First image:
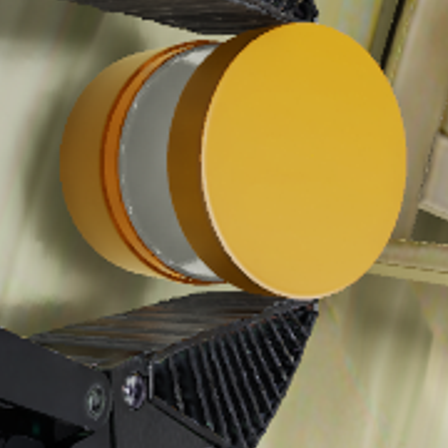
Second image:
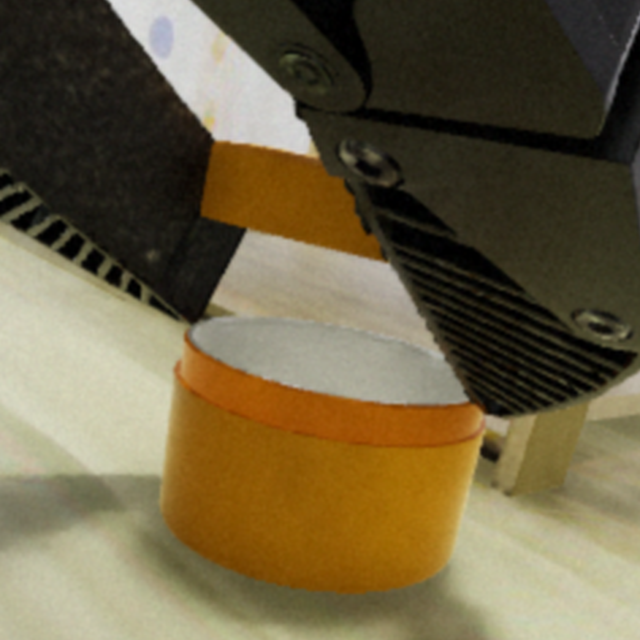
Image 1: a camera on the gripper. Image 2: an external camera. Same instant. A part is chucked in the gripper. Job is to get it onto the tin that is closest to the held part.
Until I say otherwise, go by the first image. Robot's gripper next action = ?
Swing the part's tail end 5.6° nearer to the camera, pivoting on its leading end. Move the part 2 mm nearer to the camera. Then push it straight on.
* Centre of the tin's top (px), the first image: x=224, y=162
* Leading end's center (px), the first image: x=276, y=161
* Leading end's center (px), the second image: x=363, y=254
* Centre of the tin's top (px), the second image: x=340, y=355
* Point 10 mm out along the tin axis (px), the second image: x=351, y=295
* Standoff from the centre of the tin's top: 17 mm
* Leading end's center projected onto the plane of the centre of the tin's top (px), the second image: x=345, y=353
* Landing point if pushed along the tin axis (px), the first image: x=233, y=161

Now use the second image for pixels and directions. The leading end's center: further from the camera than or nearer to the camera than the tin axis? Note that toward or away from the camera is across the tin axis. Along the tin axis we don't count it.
Further
